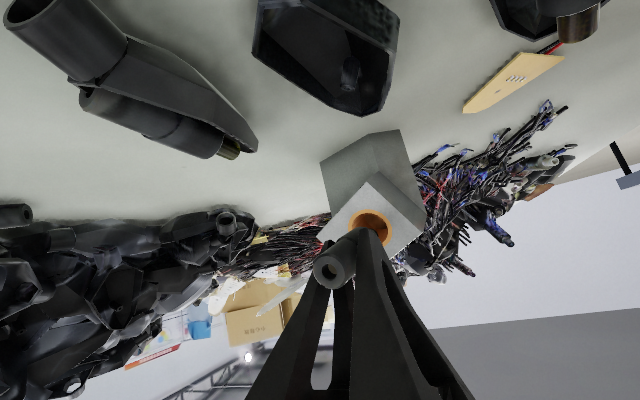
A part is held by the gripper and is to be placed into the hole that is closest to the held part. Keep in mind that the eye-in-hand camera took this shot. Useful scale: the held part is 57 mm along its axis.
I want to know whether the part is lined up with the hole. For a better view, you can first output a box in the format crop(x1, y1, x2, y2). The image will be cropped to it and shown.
crop(300, 180, 460, 340)
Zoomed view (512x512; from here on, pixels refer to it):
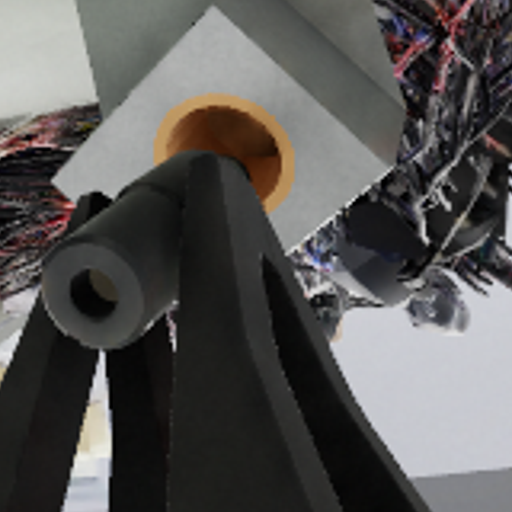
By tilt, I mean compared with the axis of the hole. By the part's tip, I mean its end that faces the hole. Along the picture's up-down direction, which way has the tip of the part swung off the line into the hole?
Downward
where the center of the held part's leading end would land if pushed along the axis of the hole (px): [234, 167]
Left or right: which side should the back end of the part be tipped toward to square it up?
Right
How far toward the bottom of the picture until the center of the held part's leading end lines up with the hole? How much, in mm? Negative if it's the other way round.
-1.2
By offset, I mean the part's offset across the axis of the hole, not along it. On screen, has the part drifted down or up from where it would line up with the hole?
Down
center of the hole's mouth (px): [222, 159]
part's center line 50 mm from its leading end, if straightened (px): [126, 333]
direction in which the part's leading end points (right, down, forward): [0.45, -0.12, 0.89]
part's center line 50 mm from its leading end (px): [115, 275]
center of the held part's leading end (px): [226, 179]
